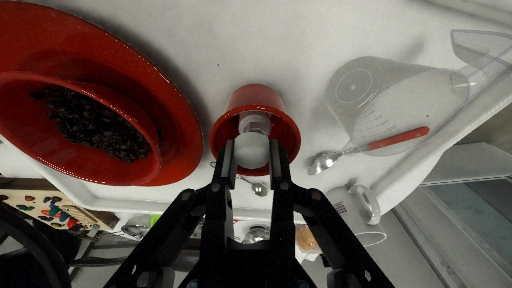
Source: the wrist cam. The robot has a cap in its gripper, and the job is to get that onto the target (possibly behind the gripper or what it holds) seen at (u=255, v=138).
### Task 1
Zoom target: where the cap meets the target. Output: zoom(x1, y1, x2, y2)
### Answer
zoom(190, 90, 290, 190)
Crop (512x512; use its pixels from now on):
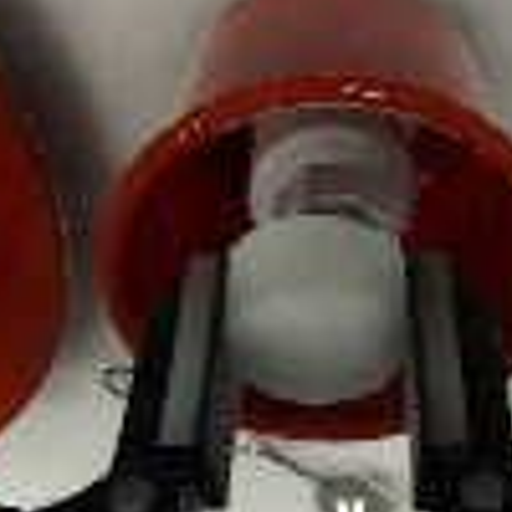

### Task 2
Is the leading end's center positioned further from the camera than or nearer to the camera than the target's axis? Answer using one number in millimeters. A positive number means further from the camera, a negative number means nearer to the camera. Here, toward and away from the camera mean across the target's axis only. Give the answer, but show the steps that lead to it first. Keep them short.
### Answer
Leading end at [317, 280], target at [334, 247]
Gap along the axis ≈ 23.5 mm
Pushed straight on, it lands at [319, 203]
Its miss has a component of 43.9 px nearer to the camera
Scale that way ≈ 4.07 px/mm
Offset = 43.9 / 4.07 = 10.8 mm
Final answer: -10.8

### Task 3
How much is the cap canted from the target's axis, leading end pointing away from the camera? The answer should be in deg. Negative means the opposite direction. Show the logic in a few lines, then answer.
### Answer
Leading end at [317, 280]
10 mm back along its center line: [316, 328]
If it were straight, that would be at [316, 320]
The difference has a component of 8.5 px further from the camera
At about 4.5 px/mm, that's 8.5 / 4.5 = 1.9 mm
Its rear end leans asin(1.9 / 10) = 11° that way, so its leading end points nearer to the camera
Final answer: -11

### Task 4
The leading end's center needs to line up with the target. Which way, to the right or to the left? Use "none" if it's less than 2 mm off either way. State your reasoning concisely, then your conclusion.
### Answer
Leading end at [317, 280], target at [334, 247]
Gap along the axis ≈ 23.5 mm
Pushed straight on, it lands at [319, 203]
Its miss has a component of 15.7 px to the left
Scale that way ≈ 5.01 px/mm
Offset = 15.7 / 5.01 = 3.1 mm
Final answer: right

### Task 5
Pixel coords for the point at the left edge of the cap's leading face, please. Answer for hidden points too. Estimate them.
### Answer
[223, 279]

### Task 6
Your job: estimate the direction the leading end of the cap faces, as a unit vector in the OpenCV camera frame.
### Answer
[0.01, -0.77, 0.64]

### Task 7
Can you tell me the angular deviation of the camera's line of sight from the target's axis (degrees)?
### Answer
37 degrees
